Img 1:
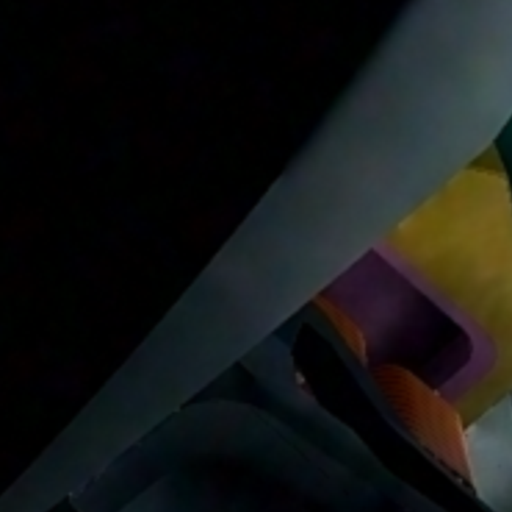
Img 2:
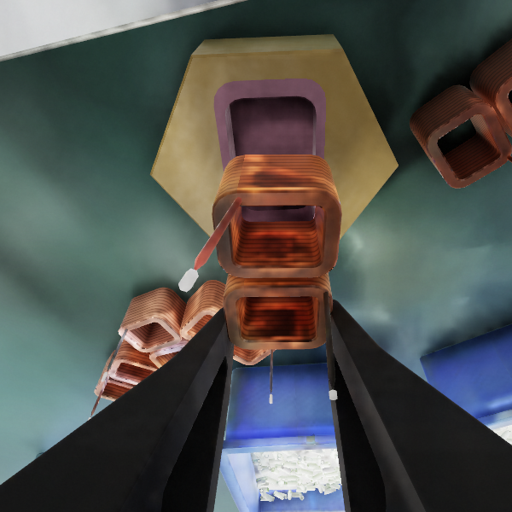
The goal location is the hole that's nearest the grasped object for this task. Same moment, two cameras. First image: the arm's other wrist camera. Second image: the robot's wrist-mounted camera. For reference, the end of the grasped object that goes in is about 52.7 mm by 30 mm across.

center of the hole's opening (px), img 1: [350, 320]
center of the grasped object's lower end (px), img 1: [324, 394]
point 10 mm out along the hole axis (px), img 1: [350, 343]
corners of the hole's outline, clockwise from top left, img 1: [211, 288], [309, 192], [485, 348], [386, 431]
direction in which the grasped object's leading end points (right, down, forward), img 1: [0.03, -0.37, 0.93]
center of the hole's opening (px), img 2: [273, 170]
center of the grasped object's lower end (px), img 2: [278, 235]
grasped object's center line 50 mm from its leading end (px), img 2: [275, 375]
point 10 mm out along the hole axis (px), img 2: [273, 184]
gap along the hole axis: 32.7 mm
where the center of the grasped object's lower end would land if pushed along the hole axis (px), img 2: [278, 182]
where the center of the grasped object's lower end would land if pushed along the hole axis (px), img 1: [328, 310]
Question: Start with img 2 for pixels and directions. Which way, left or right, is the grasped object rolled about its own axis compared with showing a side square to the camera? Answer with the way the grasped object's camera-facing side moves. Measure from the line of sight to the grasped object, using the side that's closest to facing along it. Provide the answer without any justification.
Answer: left
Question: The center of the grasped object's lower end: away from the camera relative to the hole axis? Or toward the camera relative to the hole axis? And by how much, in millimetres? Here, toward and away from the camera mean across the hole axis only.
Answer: away, 5.0 mm
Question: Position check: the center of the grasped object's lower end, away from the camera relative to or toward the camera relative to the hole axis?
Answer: away
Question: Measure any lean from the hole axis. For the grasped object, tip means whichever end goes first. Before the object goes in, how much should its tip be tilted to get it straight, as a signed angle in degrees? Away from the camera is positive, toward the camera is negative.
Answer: -5°
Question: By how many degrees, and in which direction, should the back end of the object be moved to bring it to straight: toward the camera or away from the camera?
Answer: 5°, away from the camera
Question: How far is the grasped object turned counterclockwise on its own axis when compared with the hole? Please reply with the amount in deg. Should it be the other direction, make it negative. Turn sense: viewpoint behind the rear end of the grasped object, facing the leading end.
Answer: -2
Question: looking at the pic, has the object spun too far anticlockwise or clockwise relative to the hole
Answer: clockwise
